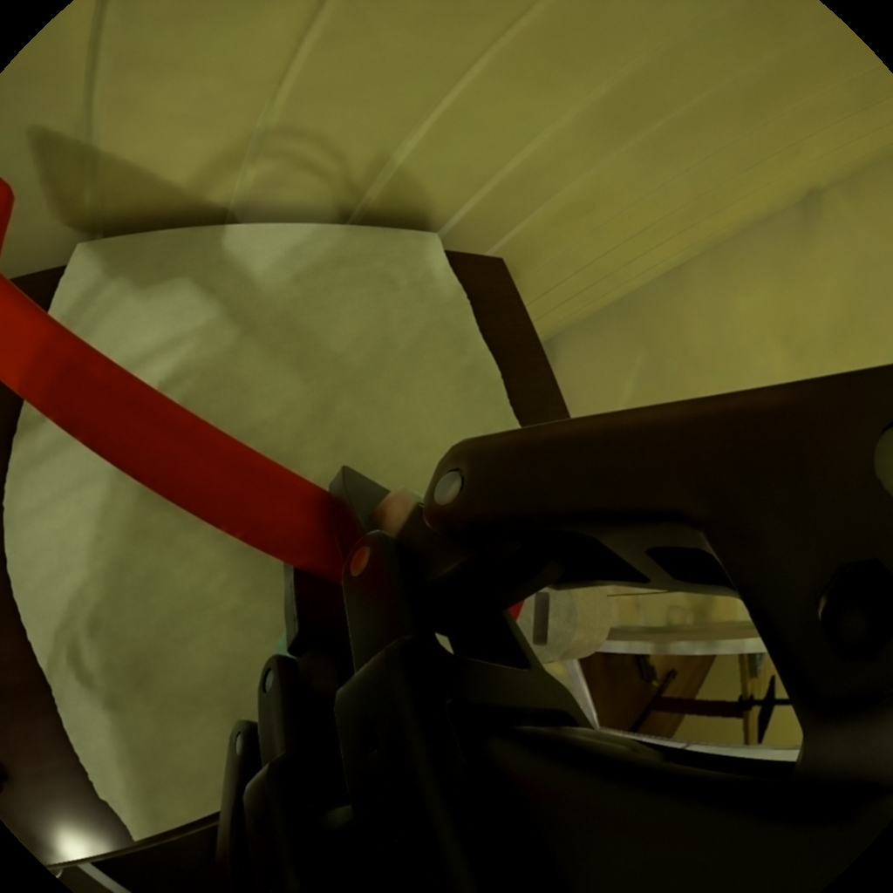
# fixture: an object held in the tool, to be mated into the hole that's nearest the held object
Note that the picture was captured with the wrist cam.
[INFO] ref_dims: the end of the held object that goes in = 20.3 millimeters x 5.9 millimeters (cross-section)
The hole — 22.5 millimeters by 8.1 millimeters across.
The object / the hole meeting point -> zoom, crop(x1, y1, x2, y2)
crop(500, 540, 630, 670)
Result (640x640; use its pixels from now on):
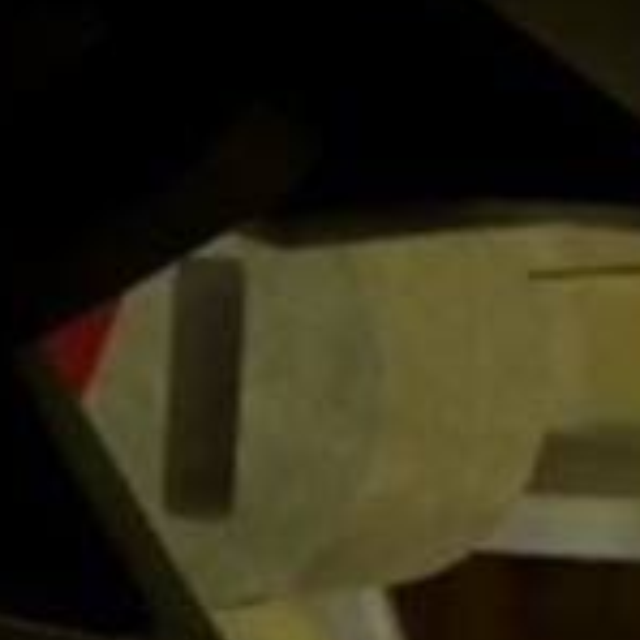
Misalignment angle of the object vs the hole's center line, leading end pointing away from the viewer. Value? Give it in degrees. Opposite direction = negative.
7
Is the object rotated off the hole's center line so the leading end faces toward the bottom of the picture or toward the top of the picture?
down
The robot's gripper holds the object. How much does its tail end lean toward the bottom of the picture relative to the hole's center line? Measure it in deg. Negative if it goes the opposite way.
-12
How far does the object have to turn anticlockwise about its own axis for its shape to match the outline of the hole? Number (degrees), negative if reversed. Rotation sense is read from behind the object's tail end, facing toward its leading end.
14
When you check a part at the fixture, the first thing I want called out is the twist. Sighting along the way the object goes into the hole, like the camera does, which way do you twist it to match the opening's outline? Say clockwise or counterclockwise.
counterclockwise
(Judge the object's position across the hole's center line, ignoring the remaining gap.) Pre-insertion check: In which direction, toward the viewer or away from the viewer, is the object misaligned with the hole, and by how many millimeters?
Toward the viewer, 9.8 mm
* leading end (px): (69, 372)
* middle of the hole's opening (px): (203, 389)
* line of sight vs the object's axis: 40°
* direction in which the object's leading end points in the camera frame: [0.71, 0.49, 0.51]
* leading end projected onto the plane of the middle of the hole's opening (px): (296, 371)
